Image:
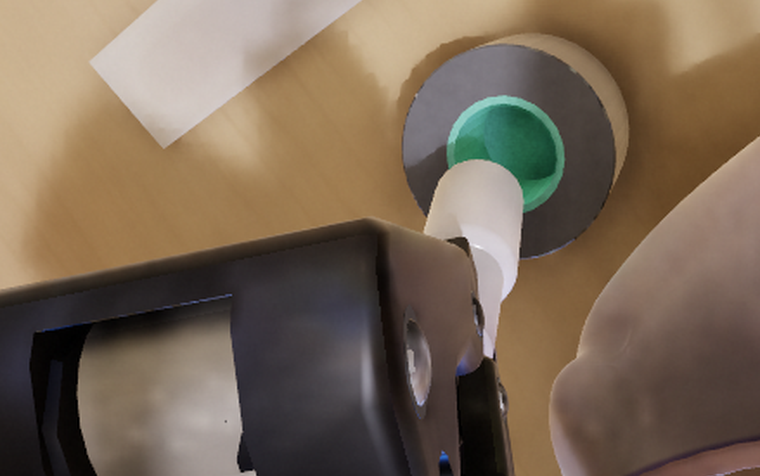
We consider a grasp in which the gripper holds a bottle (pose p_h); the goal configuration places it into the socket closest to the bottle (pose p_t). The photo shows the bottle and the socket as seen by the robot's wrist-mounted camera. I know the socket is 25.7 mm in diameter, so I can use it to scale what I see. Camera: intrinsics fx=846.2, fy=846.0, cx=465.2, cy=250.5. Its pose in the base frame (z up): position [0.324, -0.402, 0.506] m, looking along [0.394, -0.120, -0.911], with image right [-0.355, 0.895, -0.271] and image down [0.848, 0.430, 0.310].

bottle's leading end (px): (479, 197)
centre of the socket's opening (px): (504, 156)
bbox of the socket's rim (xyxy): [453, 103, 557, 207]
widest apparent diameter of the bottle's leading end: 89 px
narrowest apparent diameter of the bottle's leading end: 78 px
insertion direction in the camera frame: [0.27, -0.31, 0.91]
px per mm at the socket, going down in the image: 4.0
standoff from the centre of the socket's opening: 20.2 mm
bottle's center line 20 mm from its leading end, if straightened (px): (454, 222)
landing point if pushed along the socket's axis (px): (500, 177)
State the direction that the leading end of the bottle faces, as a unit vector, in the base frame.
[-0.13, -0.23, -0.96]
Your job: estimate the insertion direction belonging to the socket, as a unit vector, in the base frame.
[0.00, 0.00, -1.00]
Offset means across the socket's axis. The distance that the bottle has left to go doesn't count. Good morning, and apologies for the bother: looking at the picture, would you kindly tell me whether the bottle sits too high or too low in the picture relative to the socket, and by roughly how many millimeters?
Too low, by 5.2 mm
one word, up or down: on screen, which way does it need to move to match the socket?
up
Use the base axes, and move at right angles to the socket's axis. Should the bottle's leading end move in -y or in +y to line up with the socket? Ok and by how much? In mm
-y, 1.0 mm
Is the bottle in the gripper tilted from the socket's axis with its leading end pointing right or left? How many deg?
left, 10°
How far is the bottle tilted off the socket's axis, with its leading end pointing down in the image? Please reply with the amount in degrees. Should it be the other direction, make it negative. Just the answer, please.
-12
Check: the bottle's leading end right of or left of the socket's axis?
left
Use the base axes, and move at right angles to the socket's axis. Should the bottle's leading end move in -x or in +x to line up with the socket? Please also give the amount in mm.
-x, 5.2 mm
